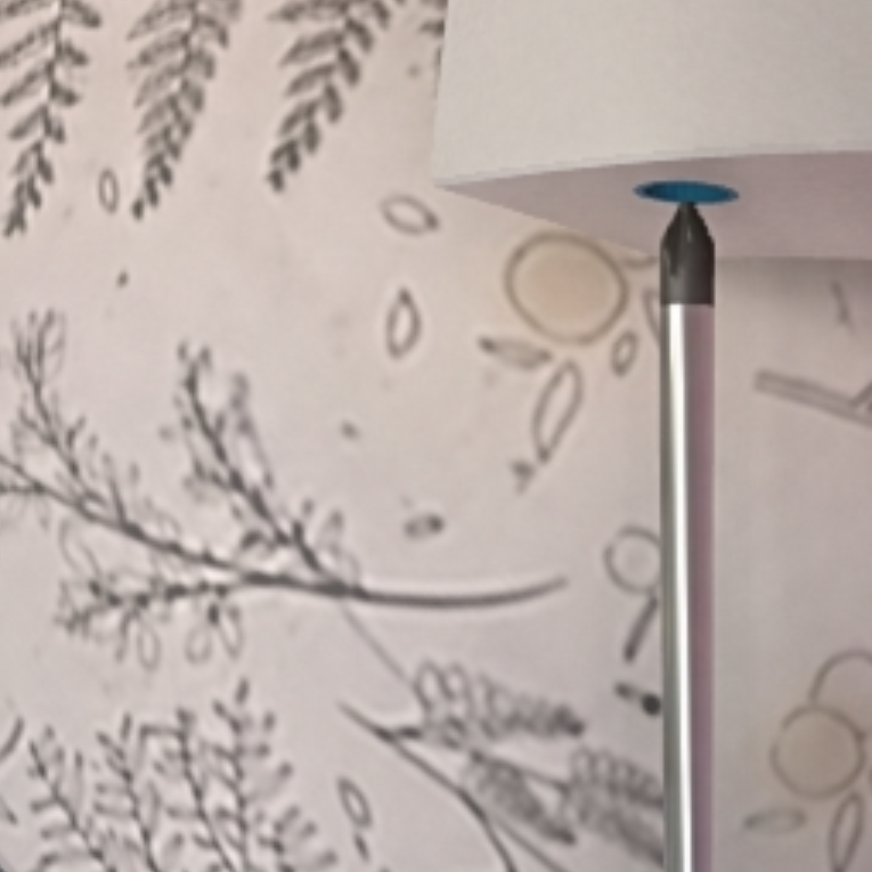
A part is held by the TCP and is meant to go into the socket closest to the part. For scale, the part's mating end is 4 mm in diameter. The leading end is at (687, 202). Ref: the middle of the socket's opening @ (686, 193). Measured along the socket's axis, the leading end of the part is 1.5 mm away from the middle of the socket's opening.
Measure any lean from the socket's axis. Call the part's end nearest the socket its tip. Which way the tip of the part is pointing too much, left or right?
It points too much to the left.

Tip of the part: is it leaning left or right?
Left.

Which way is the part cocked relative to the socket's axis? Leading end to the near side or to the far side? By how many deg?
2° to the near side

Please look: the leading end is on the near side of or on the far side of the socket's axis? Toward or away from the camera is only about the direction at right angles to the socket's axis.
Near side

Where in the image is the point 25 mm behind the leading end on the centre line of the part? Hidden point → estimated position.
(686, 543)

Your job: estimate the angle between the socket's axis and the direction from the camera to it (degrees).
77

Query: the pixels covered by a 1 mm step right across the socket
13.5

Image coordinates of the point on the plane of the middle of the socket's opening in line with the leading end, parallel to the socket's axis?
(688, 183)
